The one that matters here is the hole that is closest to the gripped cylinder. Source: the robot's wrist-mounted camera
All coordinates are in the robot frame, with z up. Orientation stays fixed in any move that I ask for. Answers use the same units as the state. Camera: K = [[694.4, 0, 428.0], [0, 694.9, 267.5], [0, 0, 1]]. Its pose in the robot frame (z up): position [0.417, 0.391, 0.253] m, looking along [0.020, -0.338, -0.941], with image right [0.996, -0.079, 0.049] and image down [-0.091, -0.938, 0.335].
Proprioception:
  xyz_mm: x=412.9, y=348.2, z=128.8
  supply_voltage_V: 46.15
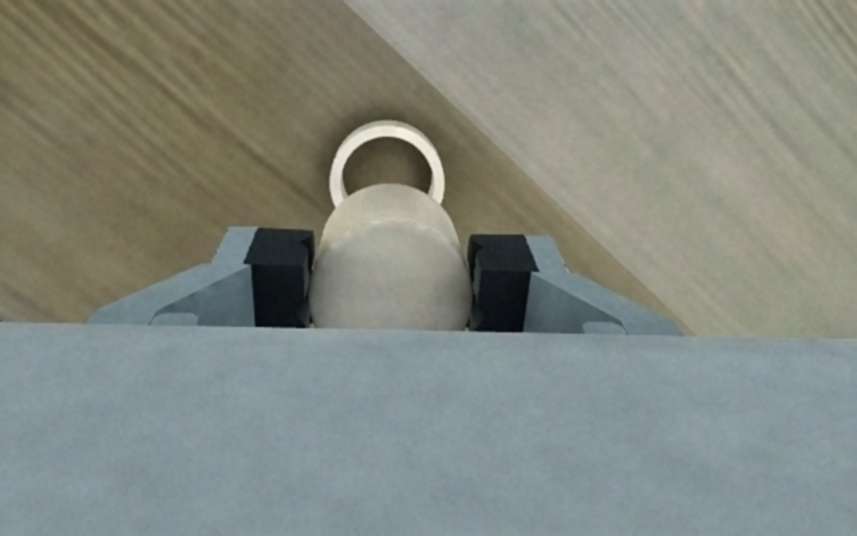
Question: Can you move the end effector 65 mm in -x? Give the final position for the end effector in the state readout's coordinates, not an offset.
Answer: x=347.9, y=348.2, z=128.8
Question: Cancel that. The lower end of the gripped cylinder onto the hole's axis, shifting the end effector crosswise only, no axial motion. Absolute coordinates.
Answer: x=410.9, y=340.7, z=128.8
